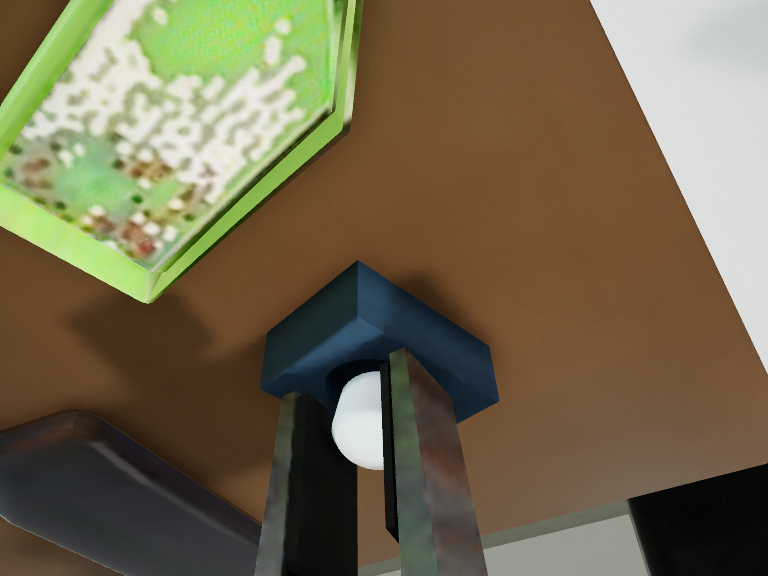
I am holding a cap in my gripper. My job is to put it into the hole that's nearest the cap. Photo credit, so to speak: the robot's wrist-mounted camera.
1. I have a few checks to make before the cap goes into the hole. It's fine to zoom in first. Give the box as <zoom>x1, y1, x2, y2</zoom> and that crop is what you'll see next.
<zoom>300, 320, 490, 510</zoom>
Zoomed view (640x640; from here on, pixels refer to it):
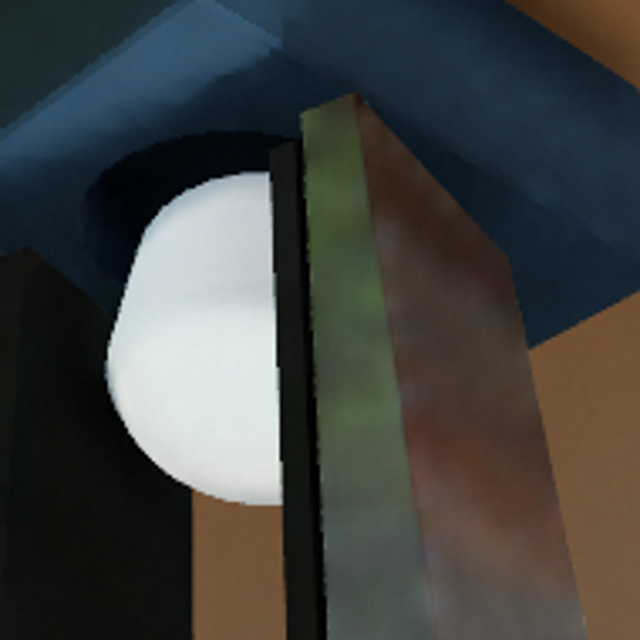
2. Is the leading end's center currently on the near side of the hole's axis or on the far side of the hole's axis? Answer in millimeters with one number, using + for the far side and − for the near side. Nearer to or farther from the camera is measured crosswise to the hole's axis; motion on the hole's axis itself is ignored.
-0.3
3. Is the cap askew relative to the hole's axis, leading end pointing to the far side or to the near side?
Far side
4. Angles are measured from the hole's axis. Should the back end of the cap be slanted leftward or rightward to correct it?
It should be slanted rightward.
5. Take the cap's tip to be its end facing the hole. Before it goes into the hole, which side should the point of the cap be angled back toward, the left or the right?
It should be angled back toward the left.
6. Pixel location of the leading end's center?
[276, 288]
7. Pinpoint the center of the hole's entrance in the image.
[229, 224]
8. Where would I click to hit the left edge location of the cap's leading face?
[135, 276]
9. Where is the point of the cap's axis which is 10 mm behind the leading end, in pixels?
[258, 379]
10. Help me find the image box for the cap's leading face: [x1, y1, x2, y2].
[135, 173, 418, 395]
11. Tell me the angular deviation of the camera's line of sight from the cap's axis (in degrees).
42°
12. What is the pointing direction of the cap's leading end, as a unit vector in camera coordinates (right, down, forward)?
[0.13, -0.50, 0.86]
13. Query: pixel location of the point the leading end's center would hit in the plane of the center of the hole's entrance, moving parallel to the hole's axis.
[274, 220]
